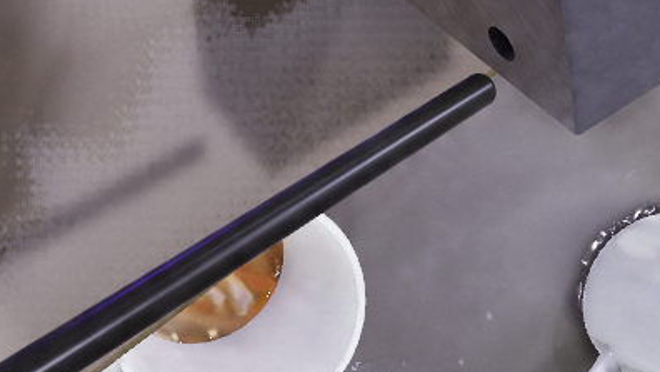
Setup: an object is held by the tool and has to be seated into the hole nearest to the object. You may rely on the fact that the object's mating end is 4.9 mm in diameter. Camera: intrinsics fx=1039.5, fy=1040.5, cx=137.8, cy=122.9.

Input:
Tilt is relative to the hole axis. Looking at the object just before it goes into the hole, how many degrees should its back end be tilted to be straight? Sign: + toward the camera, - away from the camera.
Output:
-15°

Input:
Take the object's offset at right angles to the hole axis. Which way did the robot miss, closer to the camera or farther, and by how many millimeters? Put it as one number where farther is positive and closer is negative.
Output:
-8.1 mm

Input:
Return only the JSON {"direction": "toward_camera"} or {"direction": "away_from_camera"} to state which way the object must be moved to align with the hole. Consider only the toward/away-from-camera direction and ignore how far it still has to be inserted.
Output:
{"direction": "away_from_camera"}

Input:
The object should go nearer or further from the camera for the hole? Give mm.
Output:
Further, 8.1 mm.

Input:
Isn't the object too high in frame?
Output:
No

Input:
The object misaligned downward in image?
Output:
Yes

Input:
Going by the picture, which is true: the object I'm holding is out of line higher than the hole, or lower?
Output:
lower
